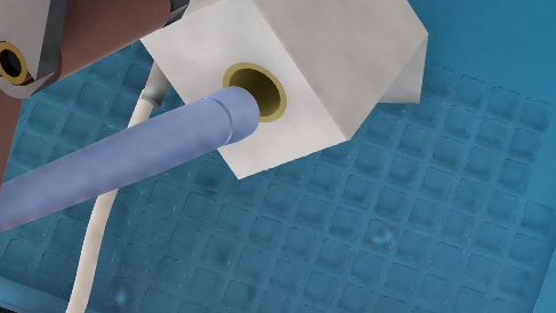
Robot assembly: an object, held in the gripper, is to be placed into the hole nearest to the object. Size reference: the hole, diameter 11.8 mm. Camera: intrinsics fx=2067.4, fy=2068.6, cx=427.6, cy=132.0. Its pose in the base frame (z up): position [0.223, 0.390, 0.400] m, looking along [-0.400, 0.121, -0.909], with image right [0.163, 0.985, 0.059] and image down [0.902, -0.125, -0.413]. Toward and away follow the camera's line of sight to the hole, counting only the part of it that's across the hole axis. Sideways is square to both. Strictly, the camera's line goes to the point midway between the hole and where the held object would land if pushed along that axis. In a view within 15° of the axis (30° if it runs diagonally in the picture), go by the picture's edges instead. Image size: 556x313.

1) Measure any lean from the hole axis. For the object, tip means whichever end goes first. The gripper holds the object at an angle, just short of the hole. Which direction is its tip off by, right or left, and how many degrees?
Right, 17 degrees
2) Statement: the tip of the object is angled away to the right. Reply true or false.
true
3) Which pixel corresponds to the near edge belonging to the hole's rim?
(267, 76)
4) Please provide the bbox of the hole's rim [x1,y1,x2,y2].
[229, 68, 280, 116]
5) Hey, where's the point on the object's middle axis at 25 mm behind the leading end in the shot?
(168, 140)
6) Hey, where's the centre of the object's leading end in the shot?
(240, 110)
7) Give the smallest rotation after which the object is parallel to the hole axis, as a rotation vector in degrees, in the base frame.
[5, 16, 11]
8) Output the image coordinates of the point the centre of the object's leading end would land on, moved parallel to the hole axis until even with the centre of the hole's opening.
(255, 93)
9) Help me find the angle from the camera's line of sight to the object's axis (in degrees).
37
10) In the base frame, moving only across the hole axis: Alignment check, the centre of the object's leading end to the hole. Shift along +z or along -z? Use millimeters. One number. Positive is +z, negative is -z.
0.1
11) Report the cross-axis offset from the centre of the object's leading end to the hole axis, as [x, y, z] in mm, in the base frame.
[-0.1, -0.1, 0.1]
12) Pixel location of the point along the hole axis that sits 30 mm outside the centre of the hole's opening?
(186, 175)
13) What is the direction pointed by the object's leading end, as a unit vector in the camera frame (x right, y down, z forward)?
[0.48, -0.24, 0.84]
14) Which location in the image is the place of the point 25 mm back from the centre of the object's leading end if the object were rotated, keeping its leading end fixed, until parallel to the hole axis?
(183, 180)
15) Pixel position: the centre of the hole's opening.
(254, 92)
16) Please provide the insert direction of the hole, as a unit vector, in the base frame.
[-0.73, 0.53, -0.43]
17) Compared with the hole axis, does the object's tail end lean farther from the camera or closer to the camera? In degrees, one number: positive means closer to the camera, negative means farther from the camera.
11
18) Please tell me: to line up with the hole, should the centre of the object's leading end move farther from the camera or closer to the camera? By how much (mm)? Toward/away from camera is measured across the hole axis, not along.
0.1 mm closer
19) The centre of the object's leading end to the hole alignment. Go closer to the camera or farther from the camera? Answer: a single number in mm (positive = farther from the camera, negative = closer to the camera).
-0.1
